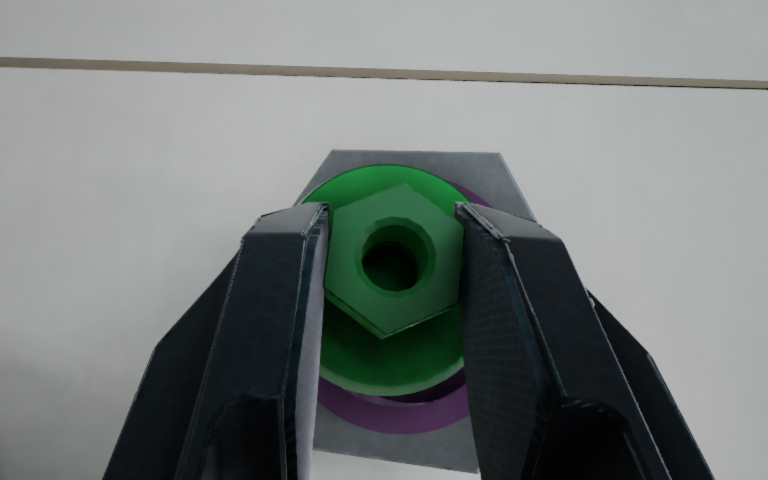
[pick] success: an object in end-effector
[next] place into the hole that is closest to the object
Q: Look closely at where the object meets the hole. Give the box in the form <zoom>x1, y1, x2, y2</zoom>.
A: <zoom>210, 80, 610, 480</zoom>
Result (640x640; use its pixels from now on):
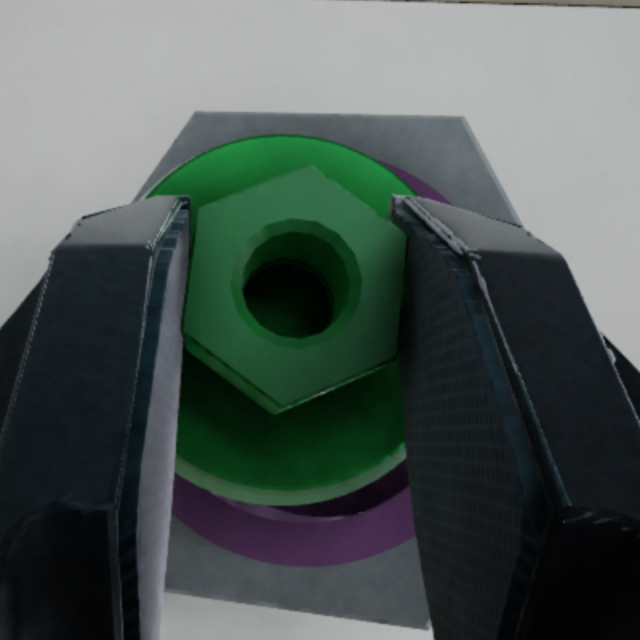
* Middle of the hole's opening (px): (301, 349)
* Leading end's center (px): (281, 315)
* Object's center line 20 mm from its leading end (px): (295, 286)
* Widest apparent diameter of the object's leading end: 370 px
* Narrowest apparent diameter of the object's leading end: 363 px
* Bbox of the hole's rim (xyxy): [144, 187, 472, 522]
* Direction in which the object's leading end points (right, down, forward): [-0.06, 0.19, 0.98]
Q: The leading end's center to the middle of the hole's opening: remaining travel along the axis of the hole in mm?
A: Hard to tell from nearly end-on: probably 5 to 19 mm. A side view would settle it.
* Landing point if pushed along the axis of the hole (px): (311, 333)
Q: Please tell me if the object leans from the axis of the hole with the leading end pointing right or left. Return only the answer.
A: Left
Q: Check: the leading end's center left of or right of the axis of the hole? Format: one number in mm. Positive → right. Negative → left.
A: 1.3
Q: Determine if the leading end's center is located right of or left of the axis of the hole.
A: Right
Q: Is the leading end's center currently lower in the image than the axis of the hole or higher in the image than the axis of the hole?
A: Higher
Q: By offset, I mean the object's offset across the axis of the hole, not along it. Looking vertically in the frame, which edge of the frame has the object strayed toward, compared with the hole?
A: The top edge
